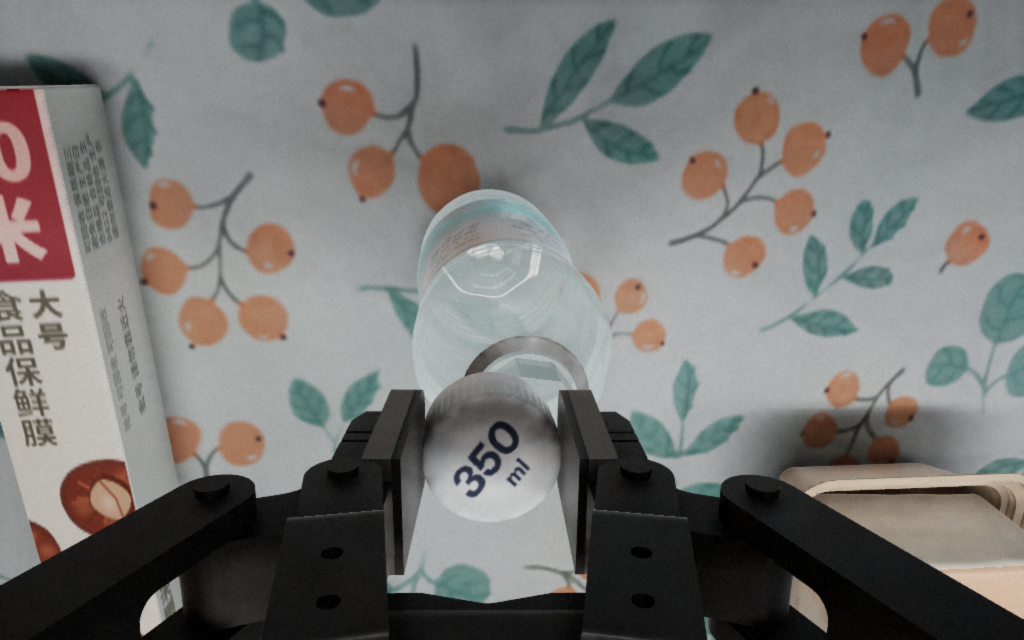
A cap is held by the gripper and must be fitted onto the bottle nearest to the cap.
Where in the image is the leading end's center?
(489, 433)
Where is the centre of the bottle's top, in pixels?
(531, 424)
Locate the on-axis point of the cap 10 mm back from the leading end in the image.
(491, 452)
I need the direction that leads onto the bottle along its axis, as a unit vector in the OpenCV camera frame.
[-0.09, -0.33, 0.94]
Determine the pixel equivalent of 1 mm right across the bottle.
4.3
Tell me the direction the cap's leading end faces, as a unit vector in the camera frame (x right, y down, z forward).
[-0.09, -0.25, 0.96]
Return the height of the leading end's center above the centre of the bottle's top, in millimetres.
1.8 mm
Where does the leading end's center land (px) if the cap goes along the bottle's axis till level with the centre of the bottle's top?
(488, 429)
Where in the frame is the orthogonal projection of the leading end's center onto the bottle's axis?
(532, 428)
